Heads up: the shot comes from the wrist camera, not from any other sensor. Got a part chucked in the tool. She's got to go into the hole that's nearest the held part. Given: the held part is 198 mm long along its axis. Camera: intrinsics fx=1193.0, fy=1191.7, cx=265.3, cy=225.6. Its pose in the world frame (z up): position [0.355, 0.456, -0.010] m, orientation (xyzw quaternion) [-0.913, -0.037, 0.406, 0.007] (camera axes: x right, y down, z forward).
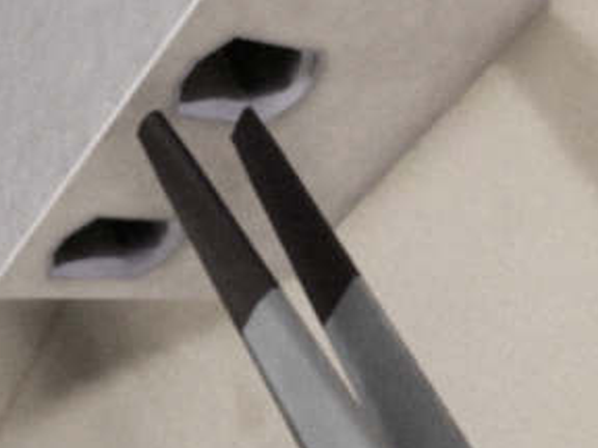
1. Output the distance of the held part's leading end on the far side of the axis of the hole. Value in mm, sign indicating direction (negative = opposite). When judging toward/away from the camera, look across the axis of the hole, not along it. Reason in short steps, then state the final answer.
Leading end at [196, 124], hole at [248, 83]
Gap along the axis ≈ 3.9 mm
Pushed straight in, it lands at [185, 101]
Its miss has a component of 12.8 px closer to the camera
Scale that way ≈ 4.57 px/mm
Offset = 12.8 / 4.57 = 2.8 mm
Answer: -2.8
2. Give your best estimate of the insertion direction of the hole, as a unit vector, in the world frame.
[-0.66, 0.75, 0.00]
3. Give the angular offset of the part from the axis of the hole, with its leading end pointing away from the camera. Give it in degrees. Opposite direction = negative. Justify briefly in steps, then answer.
Leading end at [196, 124]
30 mm back along its center line: [302, 308]
If it were straight, that would be at [292, 322]
The difference has a component of 7.0 px closer to the camera
At about 3.65 px/mm, that's 7.0 / 3.65 = 1.9 mm
Its rear end leans asin(1.9 / 30) = 4° that way, so its leading end points farther from the camera
Answer: 4
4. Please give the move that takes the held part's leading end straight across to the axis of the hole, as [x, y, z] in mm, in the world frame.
[3.4, 3.0, -7.4]
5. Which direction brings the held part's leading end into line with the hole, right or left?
right
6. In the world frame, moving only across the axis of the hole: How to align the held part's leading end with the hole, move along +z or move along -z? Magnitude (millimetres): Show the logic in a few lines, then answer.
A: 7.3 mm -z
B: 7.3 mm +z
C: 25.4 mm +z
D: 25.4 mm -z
Move right ≈ 8.2 mm, along [0.58, 0.51, -0.63]
Move farther from the camera ≈ 2.8 mm, along [-0.48, -0.42, -0.77]
z: 8.2 × -0.63 + 2.8 × -0.77 = -7.3 mm
Answer: A
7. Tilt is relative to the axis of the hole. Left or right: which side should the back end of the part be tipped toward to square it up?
Left
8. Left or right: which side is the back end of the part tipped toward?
Right
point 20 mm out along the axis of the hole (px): [312, 204]
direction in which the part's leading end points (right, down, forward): [-0.43, -0.73, 0.53]
